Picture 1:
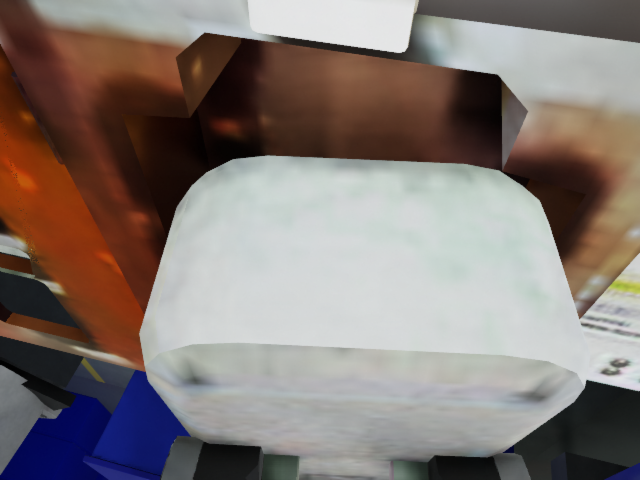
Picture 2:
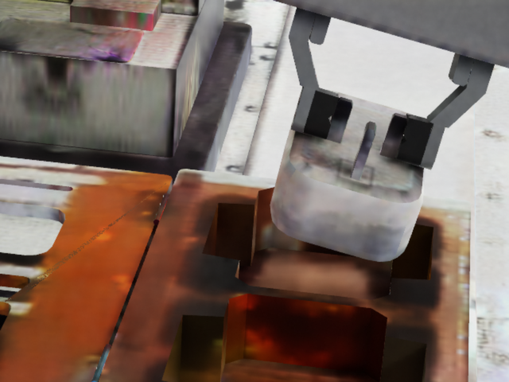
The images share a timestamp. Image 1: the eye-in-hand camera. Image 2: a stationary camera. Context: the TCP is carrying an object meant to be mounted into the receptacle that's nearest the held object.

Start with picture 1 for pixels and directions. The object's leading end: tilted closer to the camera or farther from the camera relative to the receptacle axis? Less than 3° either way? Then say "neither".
neither
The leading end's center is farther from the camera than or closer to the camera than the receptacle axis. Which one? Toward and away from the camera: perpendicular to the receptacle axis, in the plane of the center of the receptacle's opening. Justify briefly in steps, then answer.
Picture 1: leading end at (348, 291), receptacle at (335, 225)
Picture 2: leading end at (340, 203), receptacle at (321, 239)
Let g be the gap along the axis, d the offset away from picture 1's camera, and s the offset to the right in picture 1
s ≈ 6.4 mm
In picture 1 it looks 12.2 mm out along the axis: 0.76 g + 0.65 d - 0.03 s = 12.2
In picture 2 it looks 15.4 mm out along the axis: 0.87 g - 0.48 d - 0.07 s = 15.4
Solving: g = 17.5 mm, d = -1.4 mm
Answer: closer
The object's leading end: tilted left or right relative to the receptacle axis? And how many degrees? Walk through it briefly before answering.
Leading end at (348, 291)
30 mm back along its center line: (346, 447)
If it were straight, that would be at (312, 440)
The difference has a component of 35.5 px right
At about 6.06 px/mm, that's 35.5 / 6.06 = 5.9 mm
Its tail end leans asin(5.9 / 30) = 11° that way, so its leading end points left
Answer: 11° left
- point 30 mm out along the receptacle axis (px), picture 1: (301, 340)
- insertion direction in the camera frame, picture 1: [0.23, -0.75, 0.62]
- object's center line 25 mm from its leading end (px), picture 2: (357, 152)
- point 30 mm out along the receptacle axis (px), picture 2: (327, 175)
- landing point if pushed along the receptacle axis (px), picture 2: (337, 240)
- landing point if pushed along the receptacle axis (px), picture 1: (363, 228)
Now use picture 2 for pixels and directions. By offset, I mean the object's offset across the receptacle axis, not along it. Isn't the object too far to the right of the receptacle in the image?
Yes
